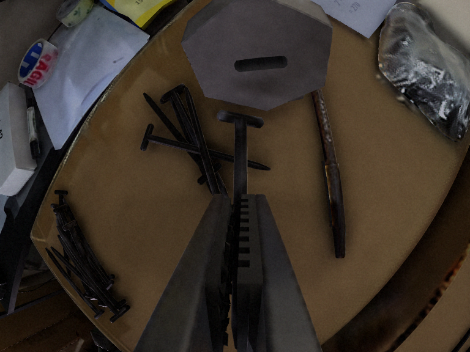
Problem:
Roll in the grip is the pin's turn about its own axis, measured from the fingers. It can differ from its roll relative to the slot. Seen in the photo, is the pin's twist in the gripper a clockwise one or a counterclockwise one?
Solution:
It's a clockwise twist.
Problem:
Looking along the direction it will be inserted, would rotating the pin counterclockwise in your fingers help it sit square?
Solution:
Yes
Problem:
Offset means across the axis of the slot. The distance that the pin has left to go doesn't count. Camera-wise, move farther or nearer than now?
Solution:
Nearer
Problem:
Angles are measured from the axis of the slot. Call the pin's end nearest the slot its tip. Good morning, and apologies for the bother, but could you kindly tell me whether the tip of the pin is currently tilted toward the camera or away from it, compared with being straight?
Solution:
Toward
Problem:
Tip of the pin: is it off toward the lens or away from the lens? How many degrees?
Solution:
Toward the lens, 1.6°
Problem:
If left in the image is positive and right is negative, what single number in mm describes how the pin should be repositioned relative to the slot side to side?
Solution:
-9.1 mm
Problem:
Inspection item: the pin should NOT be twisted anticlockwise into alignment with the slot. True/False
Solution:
False
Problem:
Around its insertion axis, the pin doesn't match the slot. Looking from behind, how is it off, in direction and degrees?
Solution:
Clockwise by 27.4°
